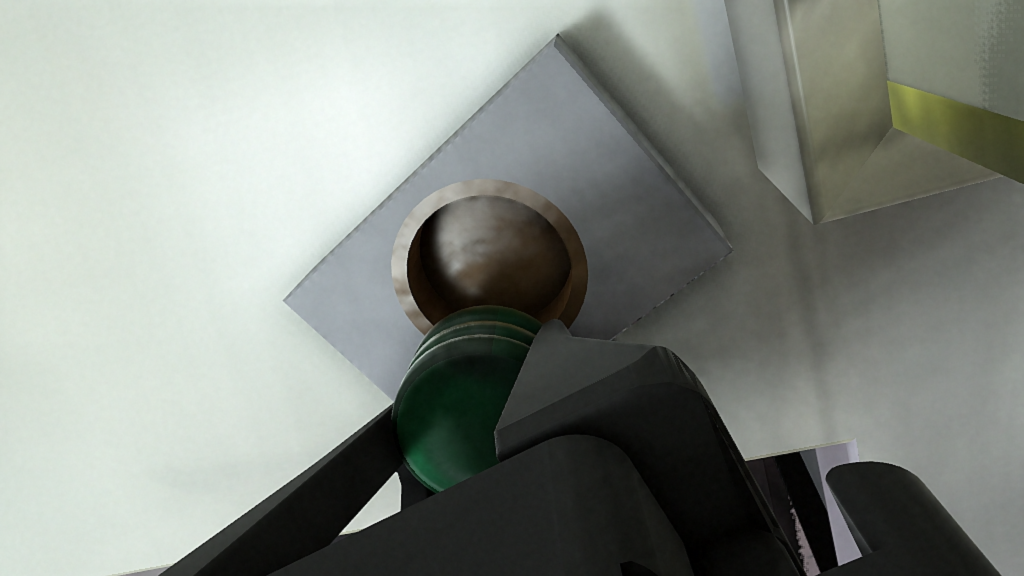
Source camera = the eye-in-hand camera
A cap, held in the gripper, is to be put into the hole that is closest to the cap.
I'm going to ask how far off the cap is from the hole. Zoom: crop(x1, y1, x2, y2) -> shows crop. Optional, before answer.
crop(300, 90, 760, 550)
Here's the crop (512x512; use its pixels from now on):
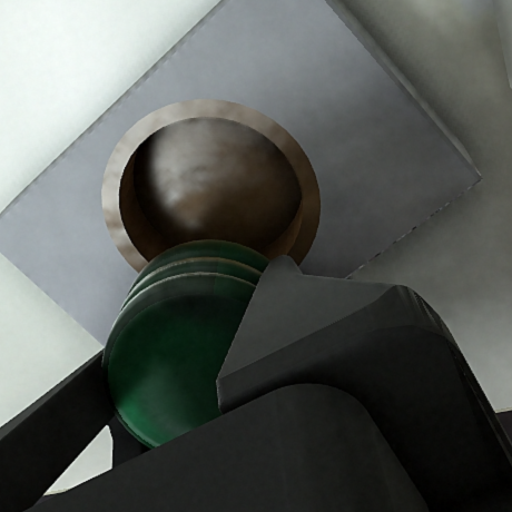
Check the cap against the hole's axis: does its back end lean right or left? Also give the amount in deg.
Right, 1 degree
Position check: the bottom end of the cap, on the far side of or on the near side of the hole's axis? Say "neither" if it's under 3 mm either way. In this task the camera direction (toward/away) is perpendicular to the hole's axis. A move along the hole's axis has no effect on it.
Far side
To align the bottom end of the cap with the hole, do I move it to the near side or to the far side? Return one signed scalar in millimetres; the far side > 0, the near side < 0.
-20.2
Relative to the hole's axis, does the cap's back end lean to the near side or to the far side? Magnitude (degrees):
Near side, 5 degrees
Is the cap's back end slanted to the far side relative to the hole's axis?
No
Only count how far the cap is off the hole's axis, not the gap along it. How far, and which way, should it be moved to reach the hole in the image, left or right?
6.1 mm left
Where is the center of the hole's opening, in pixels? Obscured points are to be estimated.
x=209, y=206
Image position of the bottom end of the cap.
x=212, y=319
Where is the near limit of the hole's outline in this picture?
x=231, y=120
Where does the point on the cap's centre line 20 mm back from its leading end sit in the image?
x=204, y=373
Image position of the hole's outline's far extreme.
x=190, y=284
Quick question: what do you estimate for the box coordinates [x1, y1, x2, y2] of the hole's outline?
[118, 117, 302, 287]
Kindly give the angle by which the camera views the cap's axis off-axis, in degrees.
27 degrees
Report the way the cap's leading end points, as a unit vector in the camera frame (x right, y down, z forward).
[0.05, -0.34, 0.94]
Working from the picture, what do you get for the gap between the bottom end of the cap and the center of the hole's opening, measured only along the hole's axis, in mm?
7.0 mm
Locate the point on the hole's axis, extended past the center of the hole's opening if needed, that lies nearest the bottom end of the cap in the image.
x=205, y=221
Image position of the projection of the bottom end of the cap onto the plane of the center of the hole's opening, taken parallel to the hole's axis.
x=216, y=301
